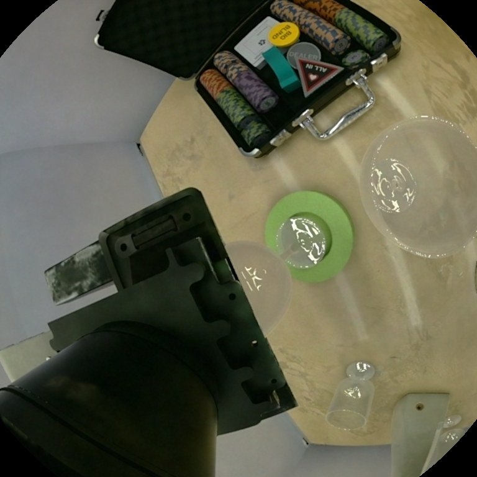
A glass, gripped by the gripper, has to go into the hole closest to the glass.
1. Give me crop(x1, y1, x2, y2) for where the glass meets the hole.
crop(220, 180, 360, 320)
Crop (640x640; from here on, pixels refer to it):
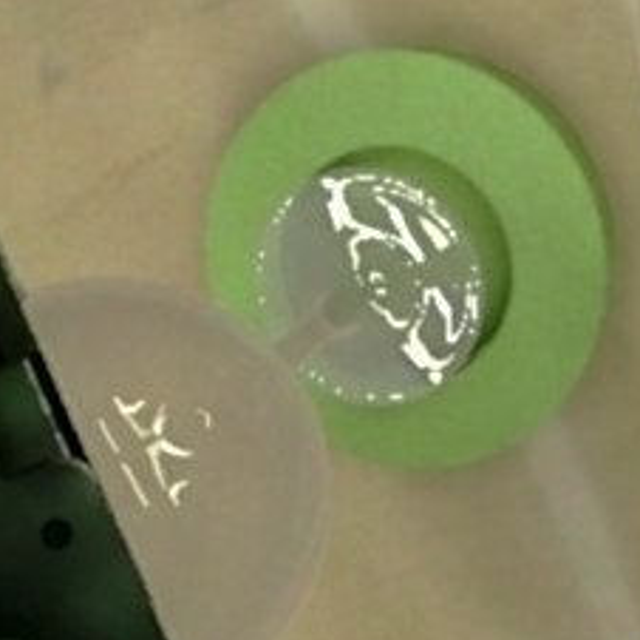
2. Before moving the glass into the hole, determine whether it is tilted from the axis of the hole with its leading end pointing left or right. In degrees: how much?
Left, 1°
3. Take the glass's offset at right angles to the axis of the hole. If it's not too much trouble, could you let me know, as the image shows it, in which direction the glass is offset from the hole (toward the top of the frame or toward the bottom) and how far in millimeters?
Toward the bottom of the frame, 4.7 mm
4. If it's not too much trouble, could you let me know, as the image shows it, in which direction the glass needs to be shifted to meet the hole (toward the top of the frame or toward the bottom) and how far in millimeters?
Toward the top of the frame, 4.7 mm
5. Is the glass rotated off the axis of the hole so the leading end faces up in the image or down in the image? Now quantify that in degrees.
Up, 1°
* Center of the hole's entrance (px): (391, 269)
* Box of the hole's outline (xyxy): [280, 145, 512, 387]
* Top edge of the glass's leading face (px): (375, 167)
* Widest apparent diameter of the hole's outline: 248 px
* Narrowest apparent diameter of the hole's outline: 226 px
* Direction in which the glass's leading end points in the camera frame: [0.57, -0.25, 0.78]
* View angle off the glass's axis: 24°
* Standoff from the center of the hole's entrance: 7.1 mm
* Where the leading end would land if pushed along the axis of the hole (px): (374, 281)
